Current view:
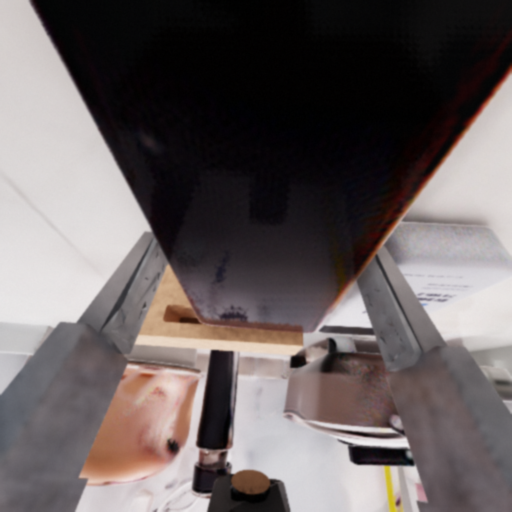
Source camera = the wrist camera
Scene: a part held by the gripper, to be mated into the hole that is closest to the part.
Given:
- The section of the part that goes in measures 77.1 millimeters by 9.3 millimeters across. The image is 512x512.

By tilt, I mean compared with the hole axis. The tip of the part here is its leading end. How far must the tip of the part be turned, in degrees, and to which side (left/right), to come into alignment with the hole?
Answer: 2 degrees, right

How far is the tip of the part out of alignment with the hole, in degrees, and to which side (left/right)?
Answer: 2 degrees, left

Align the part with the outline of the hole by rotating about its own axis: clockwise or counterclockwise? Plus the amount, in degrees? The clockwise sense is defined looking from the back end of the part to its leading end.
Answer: 1° counterclockwise

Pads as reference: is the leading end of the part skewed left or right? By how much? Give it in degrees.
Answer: 1° right

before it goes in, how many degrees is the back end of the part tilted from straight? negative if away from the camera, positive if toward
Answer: -4°

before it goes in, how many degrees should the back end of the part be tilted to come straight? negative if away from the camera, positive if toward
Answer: +4°

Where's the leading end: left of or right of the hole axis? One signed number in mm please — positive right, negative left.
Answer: 23.6

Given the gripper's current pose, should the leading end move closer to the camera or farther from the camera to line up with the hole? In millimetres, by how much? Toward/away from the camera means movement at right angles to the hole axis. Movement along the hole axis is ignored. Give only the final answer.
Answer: 12.8 mm farther

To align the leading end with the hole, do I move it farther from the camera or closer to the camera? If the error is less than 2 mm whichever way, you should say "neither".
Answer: farther

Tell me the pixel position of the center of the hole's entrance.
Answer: (221, 316)

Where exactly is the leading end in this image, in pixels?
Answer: (258, 324)

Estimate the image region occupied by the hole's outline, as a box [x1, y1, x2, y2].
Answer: [162, 304, 278, 329]

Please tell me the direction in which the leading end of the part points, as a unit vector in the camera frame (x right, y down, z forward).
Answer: [-0.02, 0.60, 0.80]

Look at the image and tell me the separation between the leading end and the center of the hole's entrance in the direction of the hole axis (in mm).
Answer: 2.0

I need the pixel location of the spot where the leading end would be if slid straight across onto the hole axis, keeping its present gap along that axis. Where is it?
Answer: (220, 315)

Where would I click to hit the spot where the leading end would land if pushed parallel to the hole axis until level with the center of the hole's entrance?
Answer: (258, 324)
